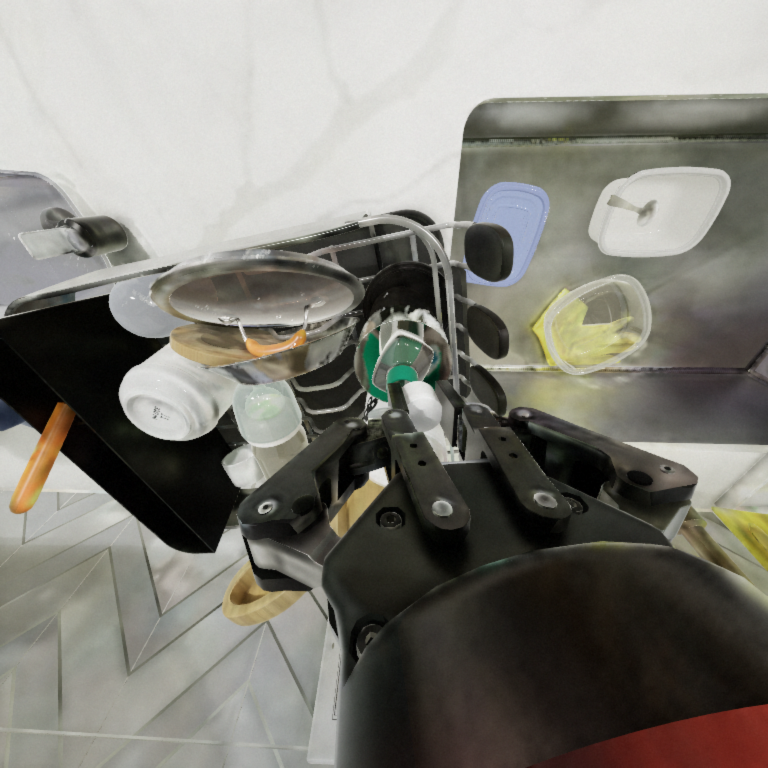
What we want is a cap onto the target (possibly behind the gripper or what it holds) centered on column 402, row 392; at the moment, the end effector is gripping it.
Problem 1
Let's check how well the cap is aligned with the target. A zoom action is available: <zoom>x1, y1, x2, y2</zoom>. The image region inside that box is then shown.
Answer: <zoom>360, 340, 470, 450</zoom>
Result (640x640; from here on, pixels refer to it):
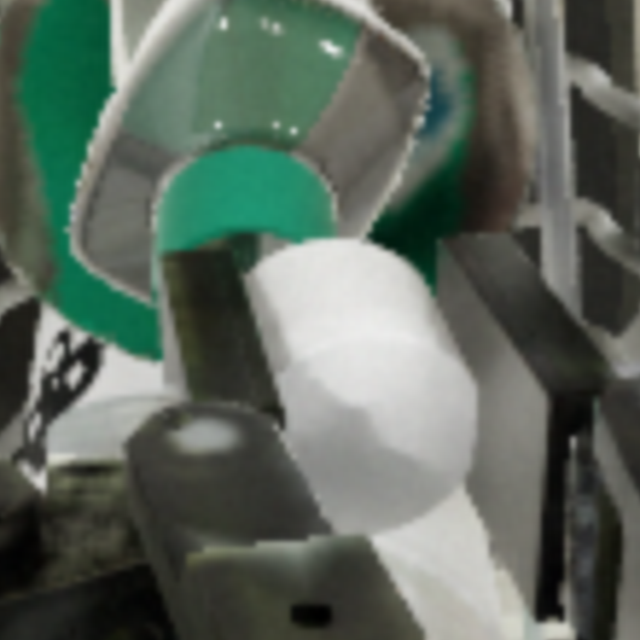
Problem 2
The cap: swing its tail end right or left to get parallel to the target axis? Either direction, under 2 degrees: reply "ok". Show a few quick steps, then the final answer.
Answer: Leading end at (324, 340)
10 mm back along its center line: (345, 394)
If it were straight, that would be at (329, 403)
The difference has a component of 16.0 px right
At about 10.45 px/mm, that's 16.0 / 10.45 = 1.5 mm
Its tail end leans asin(1.5 / 10) = 9° that way, so its leading end points left
=> left
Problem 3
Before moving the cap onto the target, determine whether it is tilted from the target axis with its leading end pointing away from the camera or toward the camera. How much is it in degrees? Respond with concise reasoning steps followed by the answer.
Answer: Leading end at (324, 340)
10 mm back along its center line: (345, 394)
If it were straight, that would be at (329, 403)
The difference has a component of 7.5 px toward the camera
At about 8.09 px/mm, that's 7.5 / 8.09 = 0.9 mm
Its tail end leans asin(0.9 / 10) = 5° that way, so its leading end points away from the camera
=> away, 5 degrees
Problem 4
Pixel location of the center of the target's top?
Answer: (248, 306)
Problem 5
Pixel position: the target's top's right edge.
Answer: (345, 302)
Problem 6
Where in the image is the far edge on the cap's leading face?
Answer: (329, 435)
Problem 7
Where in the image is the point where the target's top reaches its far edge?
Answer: (253, 382)
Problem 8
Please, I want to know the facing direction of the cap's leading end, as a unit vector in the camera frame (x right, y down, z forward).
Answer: [-0.10, -0.47, 0.88]
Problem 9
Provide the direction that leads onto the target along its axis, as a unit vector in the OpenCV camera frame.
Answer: [0.04, -0.56, 0.82]
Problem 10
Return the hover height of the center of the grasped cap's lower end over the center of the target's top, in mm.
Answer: 6.5 mm
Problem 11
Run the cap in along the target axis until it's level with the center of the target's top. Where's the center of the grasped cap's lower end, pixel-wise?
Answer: (321, 302)
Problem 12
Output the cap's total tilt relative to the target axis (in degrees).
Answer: 10 degrees
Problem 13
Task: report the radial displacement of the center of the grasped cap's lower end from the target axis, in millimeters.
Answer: 7.6 mm
